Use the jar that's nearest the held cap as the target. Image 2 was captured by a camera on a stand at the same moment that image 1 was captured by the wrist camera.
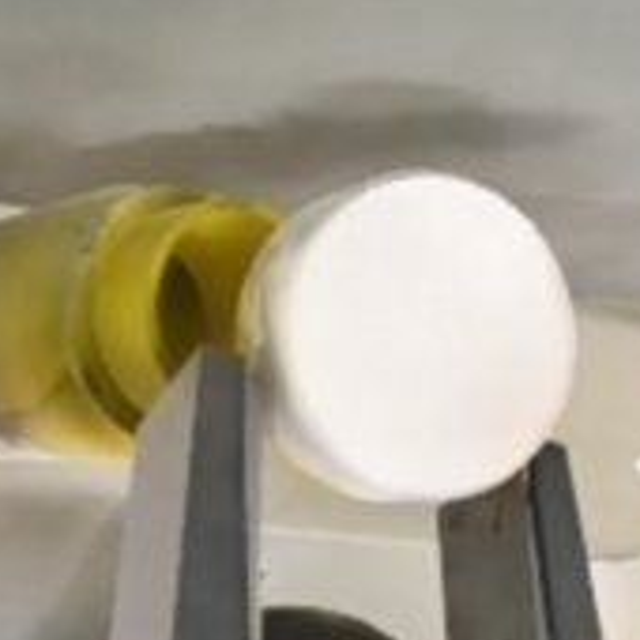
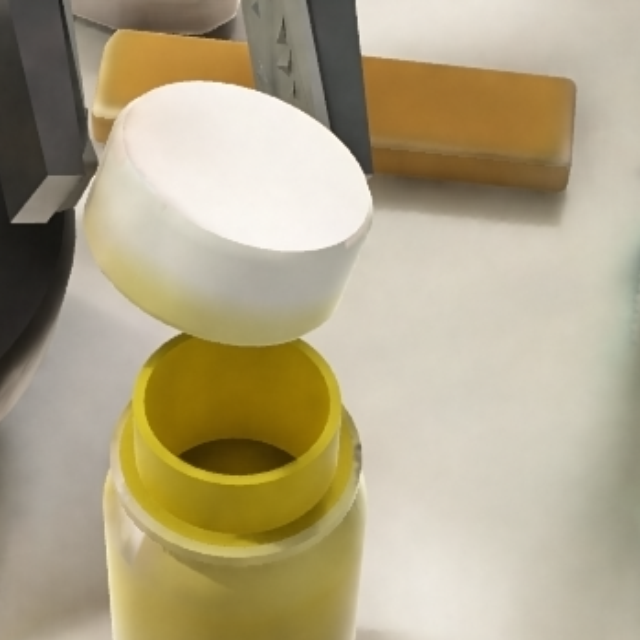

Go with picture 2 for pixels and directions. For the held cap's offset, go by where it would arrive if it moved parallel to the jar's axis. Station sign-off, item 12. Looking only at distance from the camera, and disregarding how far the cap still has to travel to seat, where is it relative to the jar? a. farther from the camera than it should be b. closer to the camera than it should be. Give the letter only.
a

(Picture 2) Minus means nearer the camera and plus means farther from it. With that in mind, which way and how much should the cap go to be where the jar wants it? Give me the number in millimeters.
-4 mm

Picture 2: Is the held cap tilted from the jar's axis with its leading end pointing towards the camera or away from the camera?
Towards

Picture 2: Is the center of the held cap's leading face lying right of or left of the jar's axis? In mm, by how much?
Left, 3 mm
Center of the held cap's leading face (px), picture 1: x=379, y=344
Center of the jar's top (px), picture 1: x=240, y=311
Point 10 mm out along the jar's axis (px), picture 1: x=296, y=304
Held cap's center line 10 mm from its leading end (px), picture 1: x=422, y=336
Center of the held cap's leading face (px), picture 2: x=212, y=256
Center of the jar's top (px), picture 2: x=237, y=400
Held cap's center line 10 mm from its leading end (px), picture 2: x=237, y=190
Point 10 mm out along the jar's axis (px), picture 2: x=238, y=349
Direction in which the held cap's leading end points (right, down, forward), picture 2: [-0.35, 0.64, 0.68]
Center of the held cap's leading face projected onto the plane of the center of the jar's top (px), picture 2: x=212, y=376
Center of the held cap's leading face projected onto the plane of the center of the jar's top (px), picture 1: x=245, y=354
